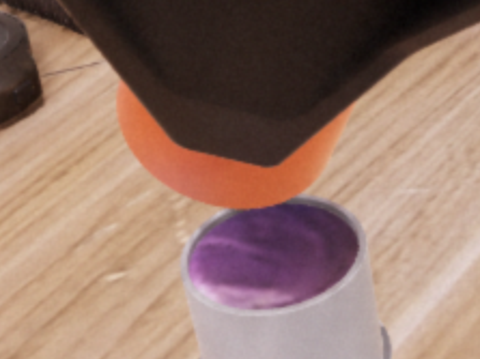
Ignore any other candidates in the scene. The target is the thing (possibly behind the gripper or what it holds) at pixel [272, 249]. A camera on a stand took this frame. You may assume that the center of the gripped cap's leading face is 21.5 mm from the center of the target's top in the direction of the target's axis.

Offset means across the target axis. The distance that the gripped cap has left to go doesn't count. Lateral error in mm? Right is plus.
-2.2 mm
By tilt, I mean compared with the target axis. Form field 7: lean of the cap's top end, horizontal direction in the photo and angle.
Right, 19.3°
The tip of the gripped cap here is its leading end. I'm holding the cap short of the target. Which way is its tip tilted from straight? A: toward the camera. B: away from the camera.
B
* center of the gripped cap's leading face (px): (227, 113)
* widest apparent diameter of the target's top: 190 px
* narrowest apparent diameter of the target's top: 118 px
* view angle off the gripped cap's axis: 38.2°
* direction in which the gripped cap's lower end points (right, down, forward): [-0.21, 0.62, 0.76]
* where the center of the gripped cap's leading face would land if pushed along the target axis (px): (255, 252)
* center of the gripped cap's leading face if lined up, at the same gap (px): (244, 110)
